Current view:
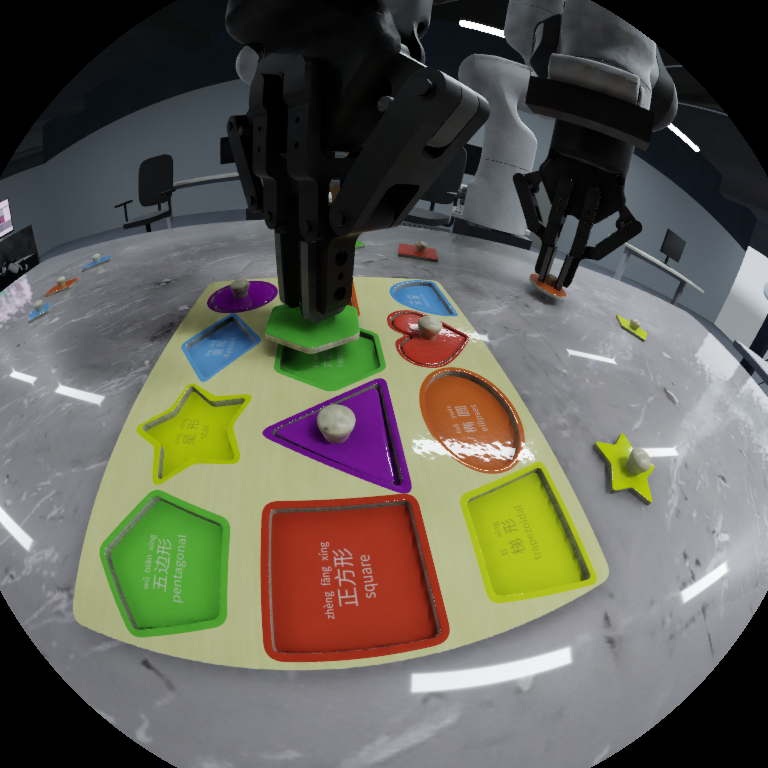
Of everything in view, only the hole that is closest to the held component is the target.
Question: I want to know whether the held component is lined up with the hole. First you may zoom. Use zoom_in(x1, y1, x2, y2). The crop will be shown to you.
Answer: zoom_in(200, 230, 400, 430)
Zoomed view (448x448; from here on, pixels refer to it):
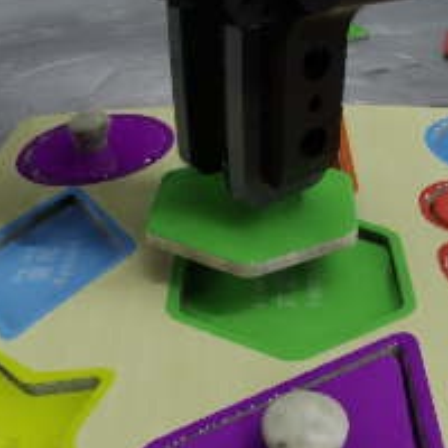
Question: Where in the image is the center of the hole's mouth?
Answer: (289, 269)
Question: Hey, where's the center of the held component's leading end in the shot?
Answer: (254, 211)
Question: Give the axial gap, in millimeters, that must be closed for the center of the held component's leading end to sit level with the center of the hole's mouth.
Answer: 9 mm
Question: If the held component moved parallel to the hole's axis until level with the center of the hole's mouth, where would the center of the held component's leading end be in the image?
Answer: (255, 244)
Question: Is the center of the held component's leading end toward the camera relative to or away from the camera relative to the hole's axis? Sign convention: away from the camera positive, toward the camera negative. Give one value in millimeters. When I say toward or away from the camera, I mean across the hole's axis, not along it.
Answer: 10
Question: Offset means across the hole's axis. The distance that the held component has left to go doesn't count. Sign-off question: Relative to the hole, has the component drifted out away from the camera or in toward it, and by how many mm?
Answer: Out away from the camera, 10 mm
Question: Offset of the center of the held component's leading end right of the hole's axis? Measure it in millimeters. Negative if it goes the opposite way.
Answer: -8
